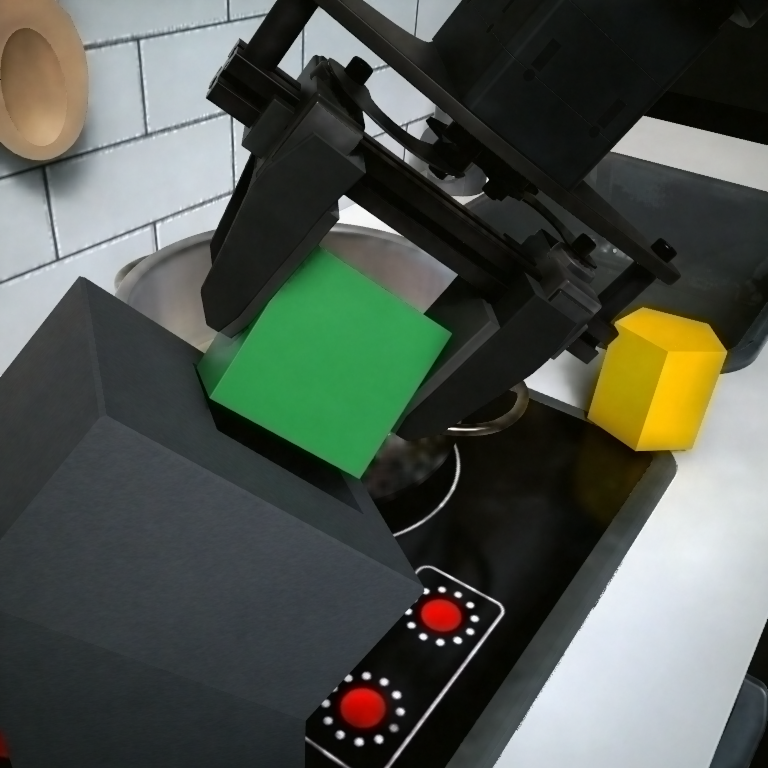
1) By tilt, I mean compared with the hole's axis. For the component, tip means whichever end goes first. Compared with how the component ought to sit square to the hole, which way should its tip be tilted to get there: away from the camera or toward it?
Away from the camera
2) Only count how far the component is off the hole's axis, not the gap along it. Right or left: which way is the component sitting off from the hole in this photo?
left
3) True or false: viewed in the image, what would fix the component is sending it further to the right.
True
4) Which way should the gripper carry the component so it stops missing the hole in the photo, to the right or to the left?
It should carry it to the right.
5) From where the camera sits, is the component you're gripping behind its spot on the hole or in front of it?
In front
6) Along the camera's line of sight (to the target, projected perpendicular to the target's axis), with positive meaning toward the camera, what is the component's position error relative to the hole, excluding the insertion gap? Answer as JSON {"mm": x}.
{"mm": 4.5}
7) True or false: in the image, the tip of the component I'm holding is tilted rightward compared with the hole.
True
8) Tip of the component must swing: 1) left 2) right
1
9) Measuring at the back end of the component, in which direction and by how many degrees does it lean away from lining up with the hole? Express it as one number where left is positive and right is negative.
+8°
